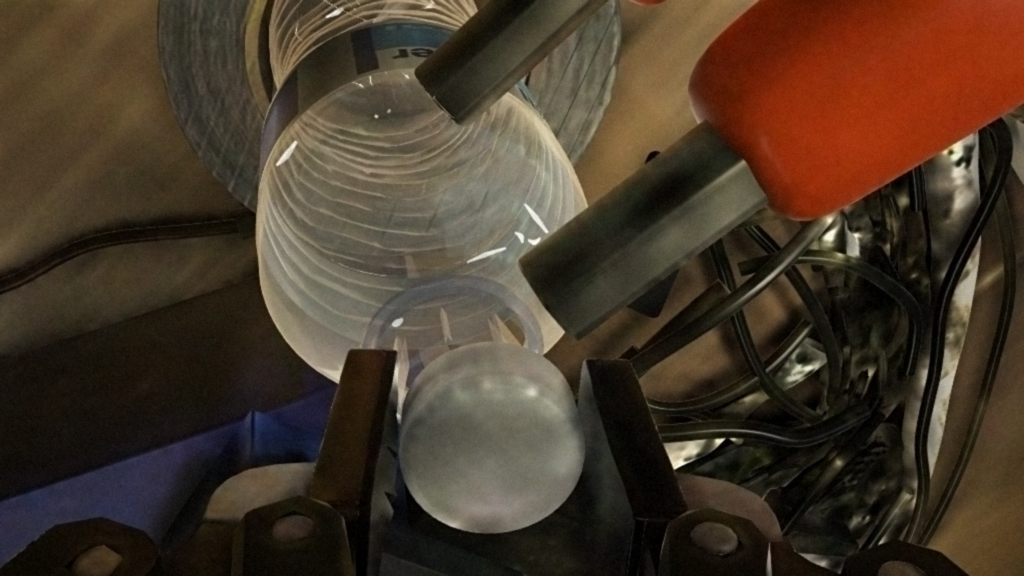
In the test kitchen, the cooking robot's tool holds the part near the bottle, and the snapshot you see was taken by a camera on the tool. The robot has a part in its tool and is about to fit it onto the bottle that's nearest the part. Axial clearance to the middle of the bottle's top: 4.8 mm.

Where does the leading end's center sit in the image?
[489, 420]
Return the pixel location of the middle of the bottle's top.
[461, 393]
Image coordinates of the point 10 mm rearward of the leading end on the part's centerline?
[491, 460]
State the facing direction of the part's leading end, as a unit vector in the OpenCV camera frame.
[-0.05, -0.44, 0.90]
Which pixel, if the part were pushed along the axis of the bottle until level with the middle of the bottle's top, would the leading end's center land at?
[484, 400]
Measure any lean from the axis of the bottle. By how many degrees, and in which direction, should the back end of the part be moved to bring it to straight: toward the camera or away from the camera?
7°, away from the camera
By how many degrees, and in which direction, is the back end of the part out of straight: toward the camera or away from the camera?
7°, toward the camera
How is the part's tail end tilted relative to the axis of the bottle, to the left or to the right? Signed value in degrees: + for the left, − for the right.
6
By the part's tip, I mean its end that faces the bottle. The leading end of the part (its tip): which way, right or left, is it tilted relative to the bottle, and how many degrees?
Right, 6°
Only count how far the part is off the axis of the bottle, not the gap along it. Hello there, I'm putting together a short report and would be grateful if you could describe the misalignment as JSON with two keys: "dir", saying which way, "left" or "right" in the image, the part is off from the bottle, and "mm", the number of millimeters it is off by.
{"dir": "right", "mm": 3.2}
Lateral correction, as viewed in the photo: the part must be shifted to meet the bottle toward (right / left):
Left
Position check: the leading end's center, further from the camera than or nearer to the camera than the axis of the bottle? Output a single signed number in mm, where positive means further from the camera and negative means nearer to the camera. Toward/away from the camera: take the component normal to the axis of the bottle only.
2.5
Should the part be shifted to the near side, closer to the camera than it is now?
Yes
